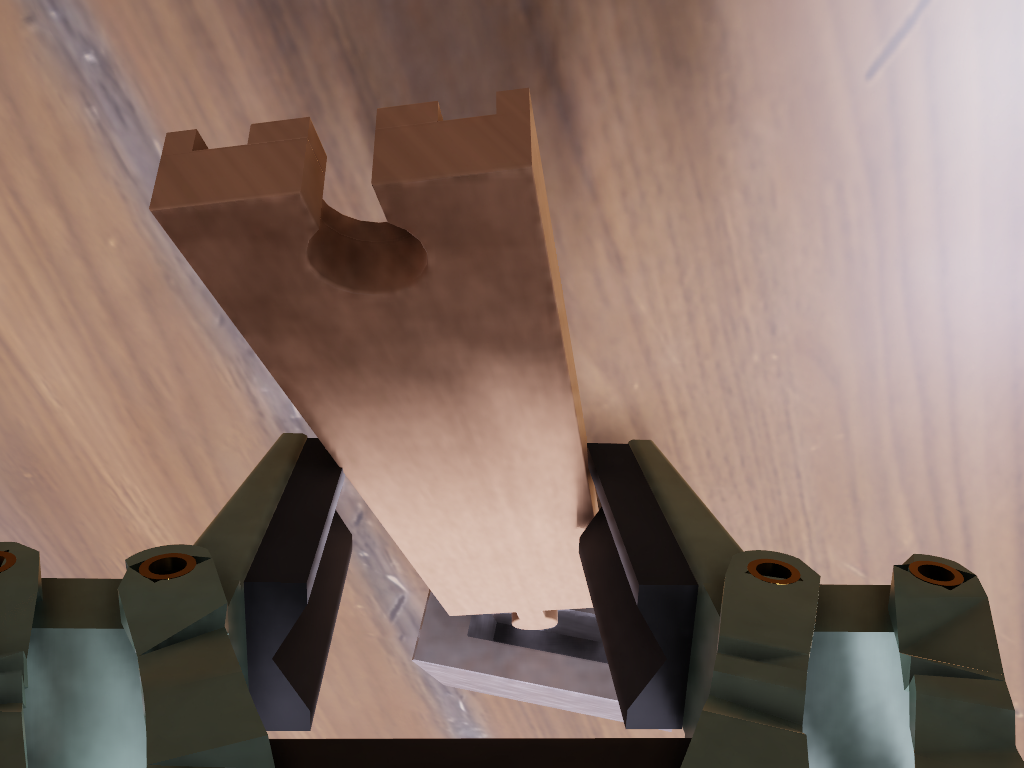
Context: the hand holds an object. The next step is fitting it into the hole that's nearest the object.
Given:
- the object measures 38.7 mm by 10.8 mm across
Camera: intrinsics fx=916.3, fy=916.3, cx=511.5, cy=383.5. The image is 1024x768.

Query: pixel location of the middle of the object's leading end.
(536, 609)

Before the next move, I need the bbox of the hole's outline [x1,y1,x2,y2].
[466, 592, 623, 665]

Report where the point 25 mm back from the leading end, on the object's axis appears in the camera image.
(524, 579)

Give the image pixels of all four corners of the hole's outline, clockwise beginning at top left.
(476, 592), (623, 619), (616, 665), (466, 636)

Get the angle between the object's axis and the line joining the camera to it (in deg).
17°

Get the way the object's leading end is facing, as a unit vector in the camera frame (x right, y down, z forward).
[0.14, 0.49, 0.86]

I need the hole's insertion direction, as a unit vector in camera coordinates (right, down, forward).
[0.13, 0.44, 0.89]

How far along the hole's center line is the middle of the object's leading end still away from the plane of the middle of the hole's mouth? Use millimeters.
Unclear when looking along the axis: probably 0 to 14 mm. A side view would help.

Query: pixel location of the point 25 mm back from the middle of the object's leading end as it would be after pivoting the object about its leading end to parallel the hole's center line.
(525, 585)

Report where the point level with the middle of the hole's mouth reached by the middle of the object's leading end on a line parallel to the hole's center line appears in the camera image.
(539, 615)

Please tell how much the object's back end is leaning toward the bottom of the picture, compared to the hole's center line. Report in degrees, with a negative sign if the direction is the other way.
-3

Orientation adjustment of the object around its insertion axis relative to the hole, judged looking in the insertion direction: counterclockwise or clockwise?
clockwise

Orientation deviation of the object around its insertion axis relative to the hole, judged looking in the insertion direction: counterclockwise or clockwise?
counterclockwise

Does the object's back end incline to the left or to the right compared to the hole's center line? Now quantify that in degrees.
Left, 1°

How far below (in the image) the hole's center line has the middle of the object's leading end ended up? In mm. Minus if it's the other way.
-3

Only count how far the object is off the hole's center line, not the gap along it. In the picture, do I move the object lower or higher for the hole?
Move it lower in the picture.

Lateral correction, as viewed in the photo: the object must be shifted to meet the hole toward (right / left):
Right

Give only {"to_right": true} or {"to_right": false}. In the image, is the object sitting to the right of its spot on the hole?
{"to_right": false}
